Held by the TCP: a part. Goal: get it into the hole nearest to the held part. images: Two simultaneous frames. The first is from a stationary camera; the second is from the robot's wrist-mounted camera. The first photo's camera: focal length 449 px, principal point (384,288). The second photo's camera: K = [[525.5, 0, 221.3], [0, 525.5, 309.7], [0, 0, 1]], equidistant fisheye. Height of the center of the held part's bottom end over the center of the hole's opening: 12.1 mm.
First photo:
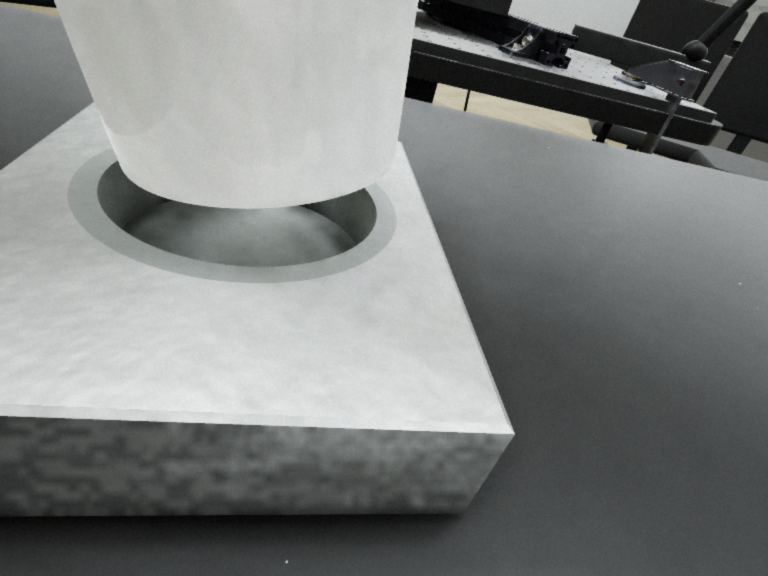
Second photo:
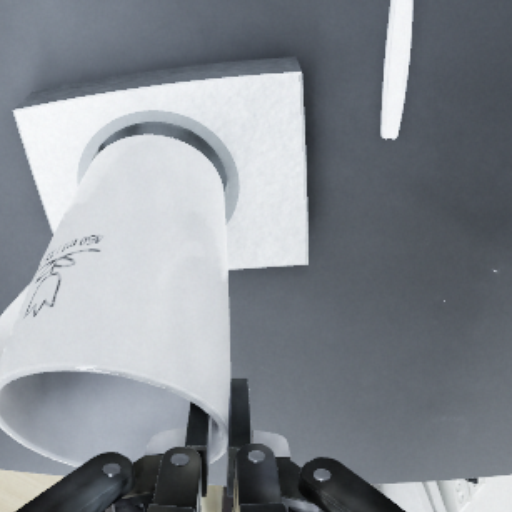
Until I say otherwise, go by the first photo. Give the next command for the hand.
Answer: Swing the part's back end 9 deg to the right and 3 deg nearer to the camera, pivoting on its leading end. Shift the part 3.8 mm to the left and 1.3 mm further from the camera. Then push it straight in.
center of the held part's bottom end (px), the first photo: (266,153)
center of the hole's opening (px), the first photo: (249,190)
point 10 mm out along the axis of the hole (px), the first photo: (251,156)
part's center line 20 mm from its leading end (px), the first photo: (257,71)
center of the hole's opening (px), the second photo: (156,187)
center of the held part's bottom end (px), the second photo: (154,191)
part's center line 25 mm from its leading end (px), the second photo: (146,225)
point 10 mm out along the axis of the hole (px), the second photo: (154,196)
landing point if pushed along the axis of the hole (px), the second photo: (157,180)
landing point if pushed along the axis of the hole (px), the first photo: (263,194)
